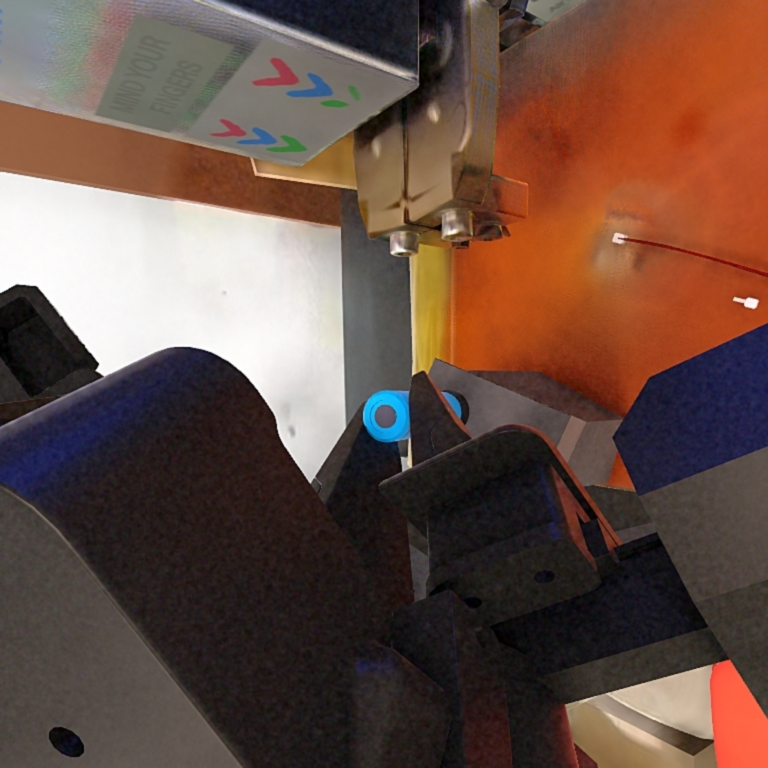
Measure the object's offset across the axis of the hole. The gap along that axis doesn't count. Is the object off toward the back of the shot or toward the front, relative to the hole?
Toward the back

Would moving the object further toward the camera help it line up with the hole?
Yes

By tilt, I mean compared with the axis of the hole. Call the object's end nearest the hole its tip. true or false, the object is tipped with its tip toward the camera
false

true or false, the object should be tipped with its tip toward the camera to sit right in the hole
true

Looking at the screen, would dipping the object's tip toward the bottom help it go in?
Yes

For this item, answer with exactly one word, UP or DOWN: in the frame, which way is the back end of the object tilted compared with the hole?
DOWN

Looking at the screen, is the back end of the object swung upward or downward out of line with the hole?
downward
